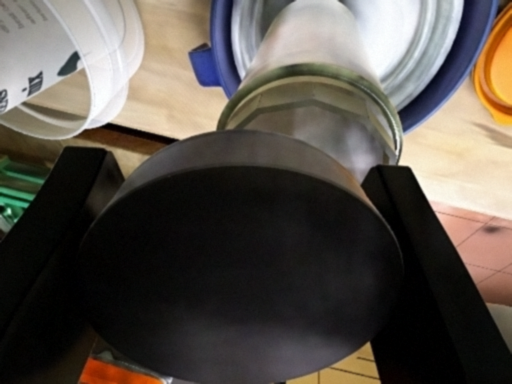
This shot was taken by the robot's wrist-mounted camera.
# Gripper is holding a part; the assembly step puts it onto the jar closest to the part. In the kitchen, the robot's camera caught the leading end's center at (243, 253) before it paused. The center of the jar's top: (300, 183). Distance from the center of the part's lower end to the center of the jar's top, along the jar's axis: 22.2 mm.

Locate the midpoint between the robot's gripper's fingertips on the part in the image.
(245, 175)
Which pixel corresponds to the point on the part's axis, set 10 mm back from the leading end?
(242, 296)
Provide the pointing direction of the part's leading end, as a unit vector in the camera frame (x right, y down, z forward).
[-0.04, -0.51, 0.86]
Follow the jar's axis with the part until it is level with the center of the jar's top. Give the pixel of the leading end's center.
(261, 179)
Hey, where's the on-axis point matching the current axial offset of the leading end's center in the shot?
(294, 261)
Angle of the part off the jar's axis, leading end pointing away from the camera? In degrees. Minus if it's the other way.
15
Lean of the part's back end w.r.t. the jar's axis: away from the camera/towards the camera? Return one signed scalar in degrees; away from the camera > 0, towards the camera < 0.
-15
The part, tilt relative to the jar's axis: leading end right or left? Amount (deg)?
Left, 11°
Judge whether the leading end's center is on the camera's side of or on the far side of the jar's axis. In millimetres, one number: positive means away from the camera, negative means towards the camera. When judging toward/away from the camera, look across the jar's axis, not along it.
1
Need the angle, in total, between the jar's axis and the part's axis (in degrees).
18°
